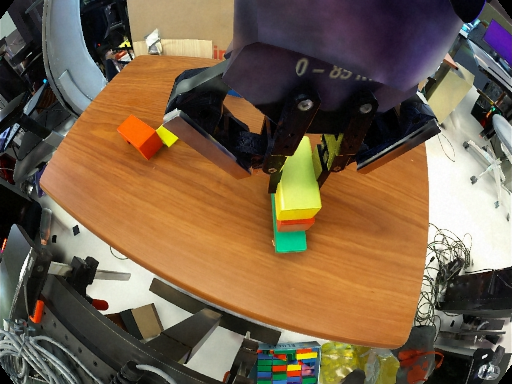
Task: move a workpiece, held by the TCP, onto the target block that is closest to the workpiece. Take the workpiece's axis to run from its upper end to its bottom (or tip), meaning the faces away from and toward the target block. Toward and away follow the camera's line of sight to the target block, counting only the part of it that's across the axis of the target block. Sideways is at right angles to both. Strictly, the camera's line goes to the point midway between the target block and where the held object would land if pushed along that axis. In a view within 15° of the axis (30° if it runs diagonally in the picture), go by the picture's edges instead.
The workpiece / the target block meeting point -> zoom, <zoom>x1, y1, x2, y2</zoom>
<zoom>230, 90, 370, 230</zoom>
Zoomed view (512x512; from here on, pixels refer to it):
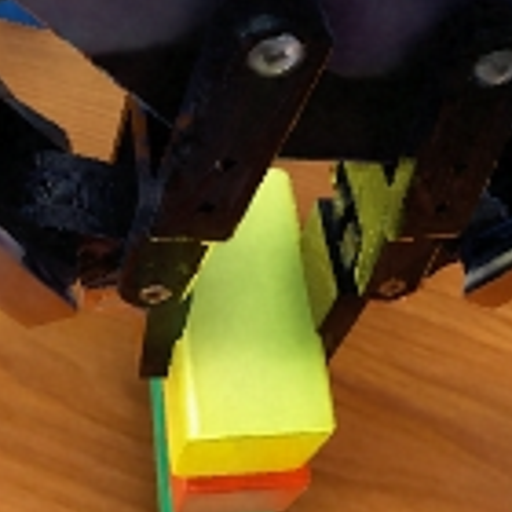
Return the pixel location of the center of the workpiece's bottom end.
[222, 349]
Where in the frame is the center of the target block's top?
[236, 363]
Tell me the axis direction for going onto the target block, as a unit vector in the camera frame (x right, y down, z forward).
[0.00, 0.39, 0.92]
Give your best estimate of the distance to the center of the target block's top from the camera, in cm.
18.1 cm
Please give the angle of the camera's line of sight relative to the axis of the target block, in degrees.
25.8 deg
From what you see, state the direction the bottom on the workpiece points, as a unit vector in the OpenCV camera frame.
[0.00, 0.38, 0.93]
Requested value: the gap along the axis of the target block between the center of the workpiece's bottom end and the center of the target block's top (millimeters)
1.6 mm
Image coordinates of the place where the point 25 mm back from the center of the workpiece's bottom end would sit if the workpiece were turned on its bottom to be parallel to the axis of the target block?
[240, 297]
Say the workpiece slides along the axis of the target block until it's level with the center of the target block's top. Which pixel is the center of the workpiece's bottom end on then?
[221, 352]
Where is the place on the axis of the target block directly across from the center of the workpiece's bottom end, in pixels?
[237, 360]
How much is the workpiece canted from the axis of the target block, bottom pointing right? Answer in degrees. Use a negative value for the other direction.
-0.5
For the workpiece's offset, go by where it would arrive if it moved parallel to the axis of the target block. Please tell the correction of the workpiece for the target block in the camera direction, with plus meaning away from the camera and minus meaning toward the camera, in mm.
-1.4 mm
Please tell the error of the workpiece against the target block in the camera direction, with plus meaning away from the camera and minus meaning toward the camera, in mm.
+1.4 mm
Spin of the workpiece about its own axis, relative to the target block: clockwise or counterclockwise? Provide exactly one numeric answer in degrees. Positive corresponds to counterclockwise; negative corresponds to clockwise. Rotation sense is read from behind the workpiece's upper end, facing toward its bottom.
0.4
